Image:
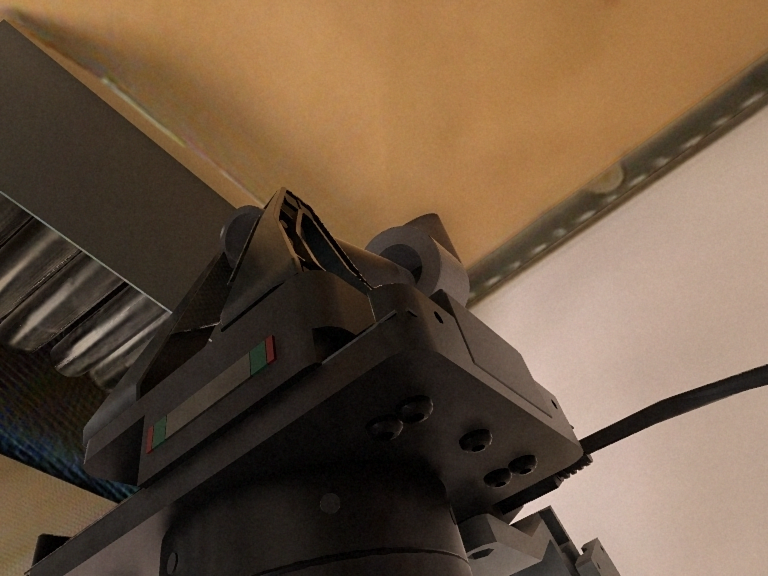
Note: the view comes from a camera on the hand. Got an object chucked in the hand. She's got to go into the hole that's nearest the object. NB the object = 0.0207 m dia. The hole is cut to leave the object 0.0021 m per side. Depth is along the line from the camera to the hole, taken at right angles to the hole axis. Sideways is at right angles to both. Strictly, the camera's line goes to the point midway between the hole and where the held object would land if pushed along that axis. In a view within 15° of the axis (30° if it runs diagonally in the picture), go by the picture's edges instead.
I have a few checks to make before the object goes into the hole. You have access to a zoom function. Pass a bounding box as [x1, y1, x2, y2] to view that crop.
[340, 230, 510, 400]
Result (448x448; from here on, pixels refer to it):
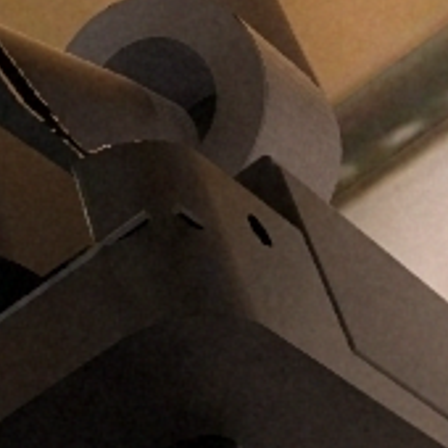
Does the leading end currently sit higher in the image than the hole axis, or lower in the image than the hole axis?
Lower
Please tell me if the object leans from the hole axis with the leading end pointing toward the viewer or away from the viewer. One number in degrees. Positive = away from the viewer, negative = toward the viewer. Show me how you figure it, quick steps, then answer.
If it were straight, the object would be seen about 28° from end-on
It's seen about 29° from end-on
Its tail end leans 29 - 28 = 1° away from the viewer, so its leading end points toward the viewer
=> -1
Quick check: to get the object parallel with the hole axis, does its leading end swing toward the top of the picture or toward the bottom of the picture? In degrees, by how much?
Down, 5°
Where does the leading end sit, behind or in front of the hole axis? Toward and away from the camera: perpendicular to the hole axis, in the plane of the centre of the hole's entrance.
In front
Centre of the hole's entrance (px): (149,105)
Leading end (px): (148,152)
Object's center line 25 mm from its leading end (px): (74,128)
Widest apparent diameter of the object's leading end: 113 px
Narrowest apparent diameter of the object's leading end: 98 px
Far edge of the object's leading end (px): (106,128)
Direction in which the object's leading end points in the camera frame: [0.48, 0.15, 0.86]
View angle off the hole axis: 29°
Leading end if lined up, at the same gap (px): (145,103)
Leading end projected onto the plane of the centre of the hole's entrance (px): (152,155)
